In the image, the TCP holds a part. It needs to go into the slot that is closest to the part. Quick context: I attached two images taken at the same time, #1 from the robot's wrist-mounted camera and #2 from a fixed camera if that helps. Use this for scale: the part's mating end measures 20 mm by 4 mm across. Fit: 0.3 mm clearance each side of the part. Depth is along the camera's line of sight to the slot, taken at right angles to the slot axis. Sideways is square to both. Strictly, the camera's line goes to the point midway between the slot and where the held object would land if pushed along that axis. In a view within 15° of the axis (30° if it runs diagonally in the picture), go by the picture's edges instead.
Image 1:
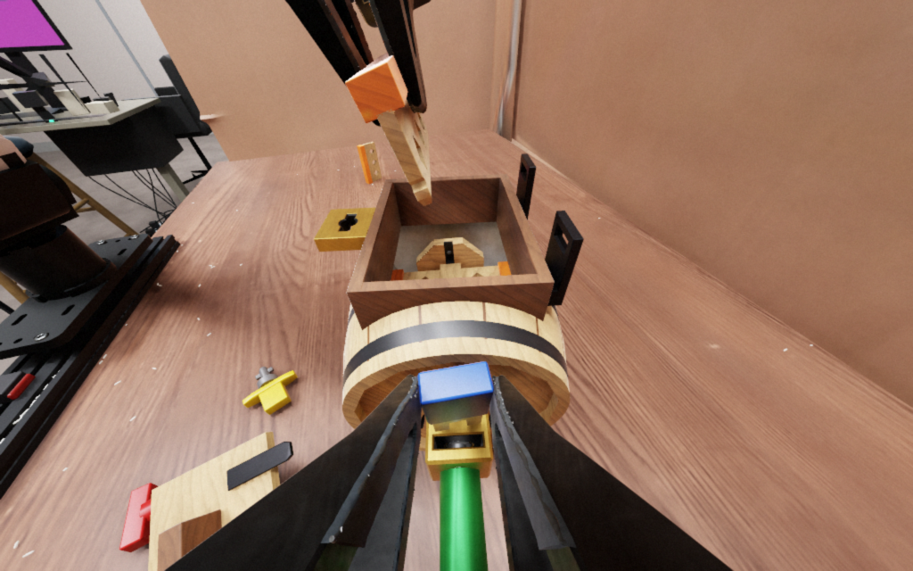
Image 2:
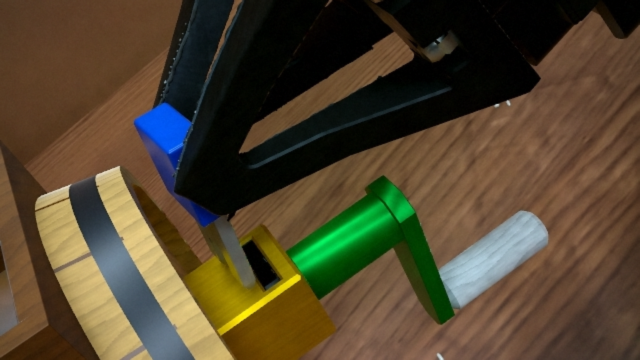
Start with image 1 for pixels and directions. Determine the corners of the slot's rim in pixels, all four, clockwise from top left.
[433, 435], [482, 432], [484, 446], [433, 449]
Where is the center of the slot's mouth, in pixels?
[458, 440]
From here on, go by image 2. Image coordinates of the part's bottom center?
[236, 271]
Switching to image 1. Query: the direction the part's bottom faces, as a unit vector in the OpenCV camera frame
[0.02, 0.63, 0.77]
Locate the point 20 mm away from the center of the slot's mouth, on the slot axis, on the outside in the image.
[457, 422]
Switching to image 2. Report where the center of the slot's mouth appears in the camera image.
[257, 262]
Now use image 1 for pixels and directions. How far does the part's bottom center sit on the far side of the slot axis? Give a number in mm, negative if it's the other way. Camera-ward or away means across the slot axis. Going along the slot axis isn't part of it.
6.2
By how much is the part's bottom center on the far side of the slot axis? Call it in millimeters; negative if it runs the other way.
6.2
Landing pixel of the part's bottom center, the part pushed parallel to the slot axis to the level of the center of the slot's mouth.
[457, 425]
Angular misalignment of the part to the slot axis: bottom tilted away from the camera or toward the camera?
Away
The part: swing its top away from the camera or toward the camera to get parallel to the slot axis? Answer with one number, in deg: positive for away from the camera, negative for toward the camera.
8
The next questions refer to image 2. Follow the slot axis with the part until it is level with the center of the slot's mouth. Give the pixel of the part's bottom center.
[238, 275]
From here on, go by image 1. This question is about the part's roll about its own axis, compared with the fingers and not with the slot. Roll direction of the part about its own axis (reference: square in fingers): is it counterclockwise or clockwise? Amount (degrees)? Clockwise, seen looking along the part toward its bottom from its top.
10° counterclockwise
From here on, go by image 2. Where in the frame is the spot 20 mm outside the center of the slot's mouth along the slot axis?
[225, 215]
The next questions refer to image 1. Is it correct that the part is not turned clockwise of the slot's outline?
Yes
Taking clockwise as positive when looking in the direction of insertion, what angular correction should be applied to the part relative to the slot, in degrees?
7°
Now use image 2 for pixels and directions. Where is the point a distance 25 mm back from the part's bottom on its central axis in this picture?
[204, 205]
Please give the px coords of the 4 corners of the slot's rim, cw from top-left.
[235, 247], [251, 236], [281, 278], [264, 290]
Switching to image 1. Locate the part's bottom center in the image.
[457, 424]
